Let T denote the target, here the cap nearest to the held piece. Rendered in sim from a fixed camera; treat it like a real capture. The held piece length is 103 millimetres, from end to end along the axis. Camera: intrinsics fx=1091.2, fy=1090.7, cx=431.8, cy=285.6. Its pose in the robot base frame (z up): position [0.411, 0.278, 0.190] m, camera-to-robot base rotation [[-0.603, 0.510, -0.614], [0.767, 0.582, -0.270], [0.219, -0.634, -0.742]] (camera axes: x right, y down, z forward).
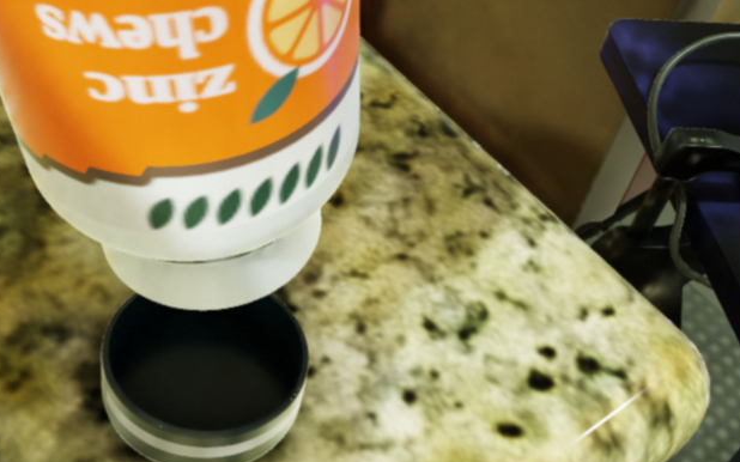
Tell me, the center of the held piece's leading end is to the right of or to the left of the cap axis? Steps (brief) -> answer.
Leading end at (212, 221), cap at (207, 349)
Gap along the axis ≈ 36.6 mm
Pushed straight in, it lands at (199, 349)
Its miss has a component of 8.6 px left
Scale that way ≈ 5.24 px/mm
Offset = 8.6 / 5.24 = 1.6 mm
=> Left
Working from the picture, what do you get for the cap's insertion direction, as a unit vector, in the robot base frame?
[0.00, 0.00, -1.00]
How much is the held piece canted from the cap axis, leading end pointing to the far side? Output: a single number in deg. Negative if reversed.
3
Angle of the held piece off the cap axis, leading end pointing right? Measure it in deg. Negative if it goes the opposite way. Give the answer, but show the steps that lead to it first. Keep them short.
Leading end at (212, 221)
30 mm back along its center line: (189, 91)
If it were straight, that would be at (226, 85)
The difference has a component of 36.1 px left
At about 6.9 px/mm, that's 36.1 / 6.9 = 5.2 mm
Its back end leans asin(5.2 / 30) = 10° that way, so its leading end points right
=> 10
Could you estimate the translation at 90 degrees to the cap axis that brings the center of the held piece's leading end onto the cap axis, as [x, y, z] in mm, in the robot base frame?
[-1.2, 1.1, 0.0]
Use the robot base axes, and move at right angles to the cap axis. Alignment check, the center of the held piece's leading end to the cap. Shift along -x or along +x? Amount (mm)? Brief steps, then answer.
Move right ≈ 1.6 mm, along [-0.66, 0.76, 0.00]
Move to the far side ≈ 0.2 mm, along [-0.76, -0.66, 0.00]
x: 1.6 × -0.66 + 0.2 × -0.76 = -1.2 mm
=> 1.2 mm -x
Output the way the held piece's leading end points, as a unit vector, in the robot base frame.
[-0.16, 0.09, -0.98]
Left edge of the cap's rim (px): (108, 340)
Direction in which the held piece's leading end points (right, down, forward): [-0.05, 0.60, 0.80]
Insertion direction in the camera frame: [-0.22, 0.63, 0.74]
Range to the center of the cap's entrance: 21.8 cm
